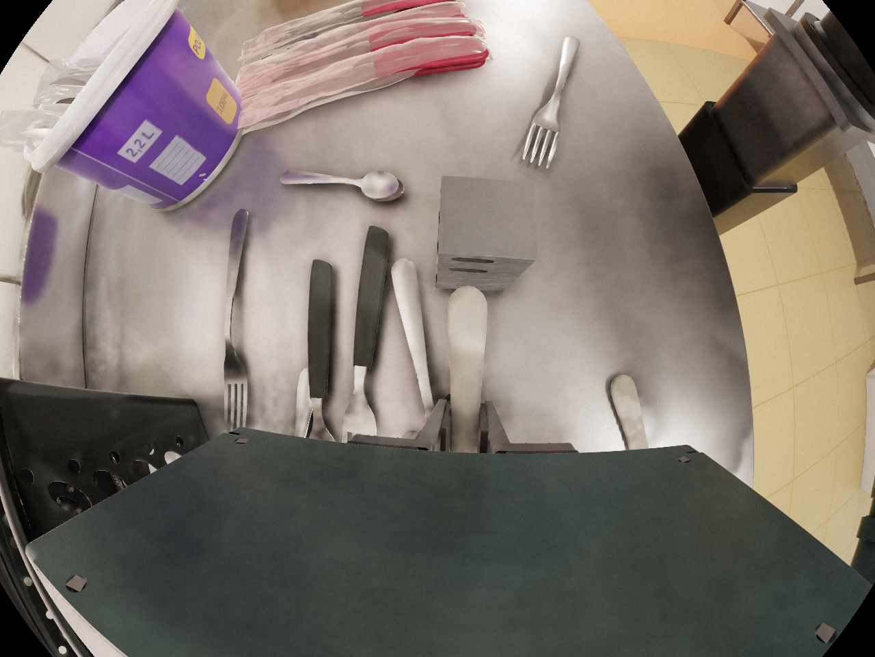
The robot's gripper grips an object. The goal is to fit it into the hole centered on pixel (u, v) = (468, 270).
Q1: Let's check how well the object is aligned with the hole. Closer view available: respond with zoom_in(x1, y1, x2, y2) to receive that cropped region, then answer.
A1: zoom_in(360, 200, 590, 430)
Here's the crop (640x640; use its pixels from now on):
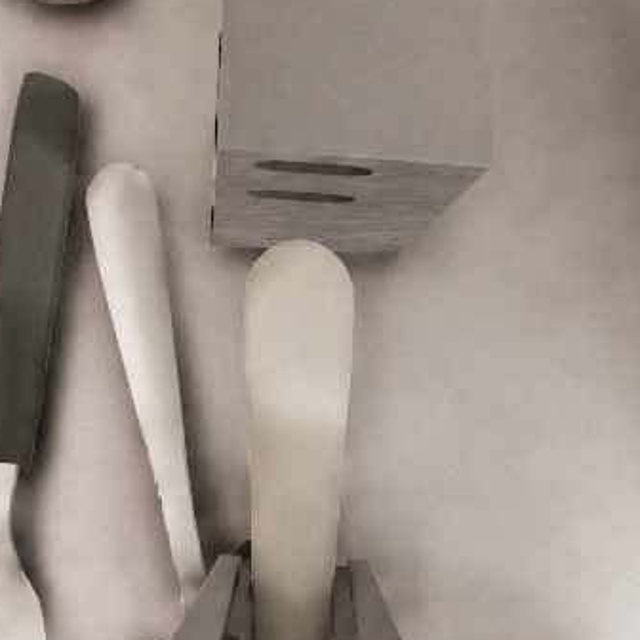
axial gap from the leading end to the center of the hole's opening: 0.97 cm
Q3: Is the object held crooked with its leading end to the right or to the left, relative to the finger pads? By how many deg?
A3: 0°
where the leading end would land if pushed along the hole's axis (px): [301, 186]
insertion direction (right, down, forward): [0.04, -1.00, 0.09]
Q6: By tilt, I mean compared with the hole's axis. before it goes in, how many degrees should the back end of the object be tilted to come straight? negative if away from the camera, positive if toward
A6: +3°
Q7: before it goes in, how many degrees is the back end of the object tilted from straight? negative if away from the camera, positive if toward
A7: -3°
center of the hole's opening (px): [301, 196]
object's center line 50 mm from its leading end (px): [294, 522]
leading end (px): [300, 239]
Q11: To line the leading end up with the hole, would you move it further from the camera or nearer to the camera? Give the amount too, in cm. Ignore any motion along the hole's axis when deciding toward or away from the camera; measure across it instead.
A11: further, 0.69 cm
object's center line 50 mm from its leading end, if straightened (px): [290, 524]
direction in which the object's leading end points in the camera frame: [0.02, -1.00, 0.03]
